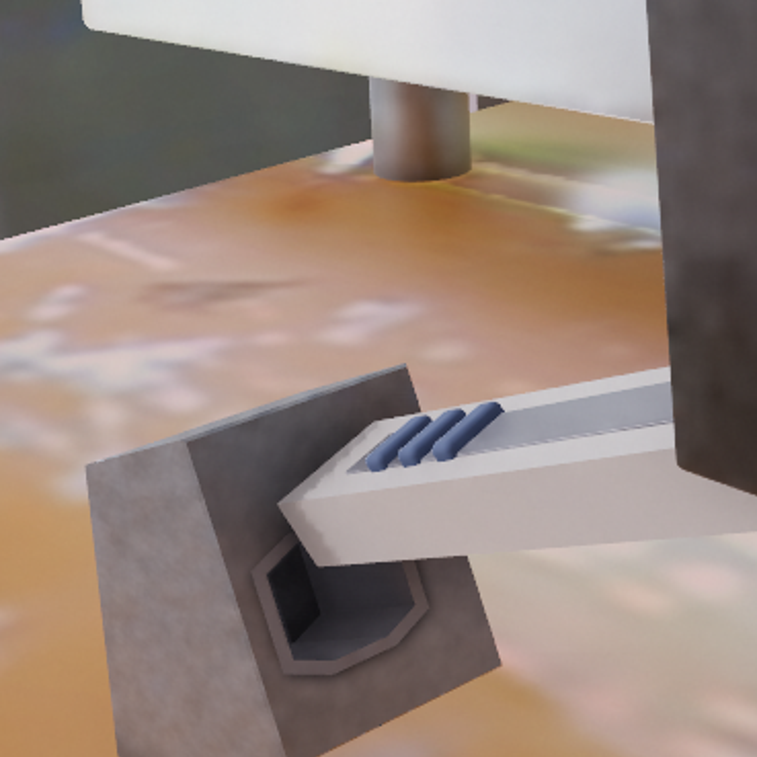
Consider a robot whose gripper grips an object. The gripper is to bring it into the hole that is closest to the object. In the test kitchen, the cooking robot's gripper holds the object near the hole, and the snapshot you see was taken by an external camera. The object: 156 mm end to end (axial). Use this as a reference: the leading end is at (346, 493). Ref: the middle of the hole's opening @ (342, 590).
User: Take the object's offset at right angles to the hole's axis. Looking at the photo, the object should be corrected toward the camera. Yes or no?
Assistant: Yes
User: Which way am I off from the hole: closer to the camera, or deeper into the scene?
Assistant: Deeper into the scene.
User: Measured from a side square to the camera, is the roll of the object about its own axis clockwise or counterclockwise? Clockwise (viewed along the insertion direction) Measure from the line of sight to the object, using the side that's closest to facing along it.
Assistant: Counterclockwise
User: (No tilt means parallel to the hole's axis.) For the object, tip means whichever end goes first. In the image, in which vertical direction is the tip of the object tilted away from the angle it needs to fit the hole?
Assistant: Up
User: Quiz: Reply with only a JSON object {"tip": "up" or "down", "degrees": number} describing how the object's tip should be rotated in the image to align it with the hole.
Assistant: {"tip": "down", "degrees": 1.5}
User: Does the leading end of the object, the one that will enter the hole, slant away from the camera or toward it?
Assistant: away
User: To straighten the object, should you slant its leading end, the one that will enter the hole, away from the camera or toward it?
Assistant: toward
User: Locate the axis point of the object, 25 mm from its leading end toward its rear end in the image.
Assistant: (457, 477)
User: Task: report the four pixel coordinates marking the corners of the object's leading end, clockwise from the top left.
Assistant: (276, 504), (373, 421), (412, 482), (317, 567)
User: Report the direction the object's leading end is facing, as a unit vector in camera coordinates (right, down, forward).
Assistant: [-0.52, 0.15, 0.84]
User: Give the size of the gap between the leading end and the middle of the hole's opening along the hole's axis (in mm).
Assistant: 1.1
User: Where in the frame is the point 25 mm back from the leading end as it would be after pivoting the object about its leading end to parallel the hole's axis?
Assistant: (464, 470)
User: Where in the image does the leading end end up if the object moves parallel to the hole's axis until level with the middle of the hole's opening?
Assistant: (341, 494)
